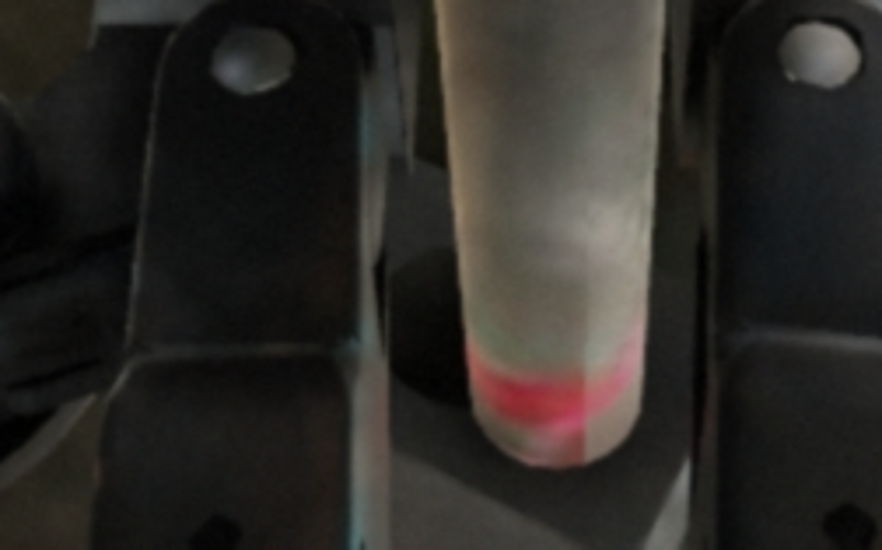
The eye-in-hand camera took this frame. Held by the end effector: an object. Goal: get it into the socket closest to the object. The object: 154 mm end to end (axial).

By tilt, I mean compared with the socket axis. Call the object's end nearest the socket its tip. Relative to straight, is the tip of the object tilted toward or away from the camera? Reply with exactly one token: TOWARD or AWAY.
AWAY

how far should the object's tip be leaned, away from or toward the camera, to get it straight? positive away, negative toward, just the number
-2°

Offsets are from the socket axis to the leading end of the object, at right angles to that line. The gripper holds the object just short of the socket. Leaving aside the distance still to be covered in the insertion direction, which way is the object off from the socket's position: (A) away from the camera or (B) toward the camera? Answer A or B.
B

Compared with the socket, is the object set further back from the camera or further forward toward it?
Further forward

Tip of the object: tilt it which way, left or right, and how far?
6° to the left

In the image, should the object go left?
Yes

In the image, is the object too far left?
No

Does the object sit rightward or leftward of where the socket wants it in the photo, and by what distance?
Rightward, 10.9 mm
